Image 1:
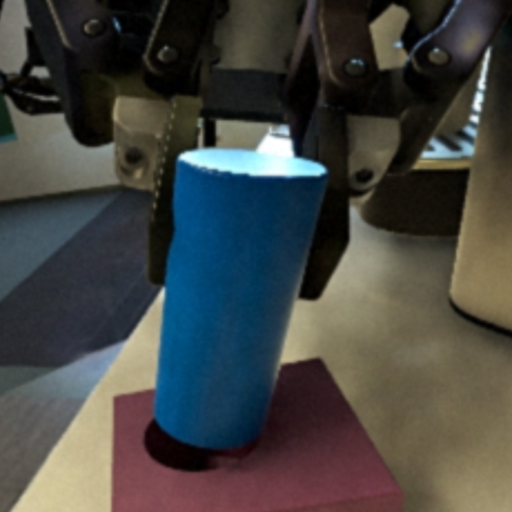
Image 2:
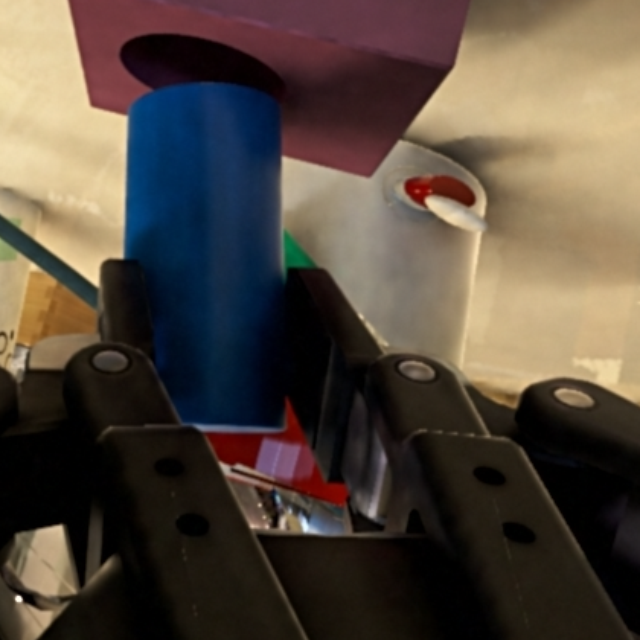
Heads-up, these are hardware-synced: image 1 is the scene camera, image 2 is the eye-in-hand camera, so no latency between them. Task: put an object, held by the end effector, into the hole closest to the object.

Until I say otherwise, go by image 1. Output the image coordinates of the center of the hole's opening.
(202, 430)
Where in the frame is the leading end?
(208, 416)
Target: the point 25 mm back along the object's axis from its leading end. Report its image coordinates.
(223, 329)
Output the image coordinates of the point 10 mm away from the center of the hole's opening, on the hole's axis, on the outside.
(197, 401)
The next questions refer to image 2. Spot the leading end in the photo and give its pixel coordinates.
(203, 111)
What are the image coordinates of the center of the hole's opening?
(201, 75)
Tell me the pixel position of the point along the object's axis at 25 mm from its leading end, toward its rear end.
(202, 235)
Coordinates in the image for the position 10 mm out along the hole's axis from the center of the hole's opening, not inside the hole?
(187, 122)
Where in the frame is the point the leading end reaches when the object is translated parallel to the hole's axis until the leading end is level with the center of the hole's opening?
(211, 82)
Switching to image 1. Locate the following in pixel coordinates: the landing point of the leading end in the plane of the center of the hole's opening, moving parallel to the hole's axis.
(211, 434)
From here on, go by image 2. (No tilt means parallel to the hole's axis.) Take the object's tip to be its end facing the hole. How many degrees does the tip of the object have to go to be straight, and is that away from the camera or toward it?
2°, toward the camera
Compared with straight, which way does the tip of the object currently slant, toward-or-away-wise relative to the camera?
Away from the camera
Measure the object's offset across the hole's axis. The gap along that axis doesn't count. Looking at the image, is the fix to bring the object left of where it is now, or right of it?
The fix is to bring it left.
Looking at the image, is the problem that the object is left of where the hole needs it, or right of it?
It's right of it.
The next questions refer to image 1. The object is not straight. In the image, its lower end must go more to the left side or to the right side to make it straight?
right
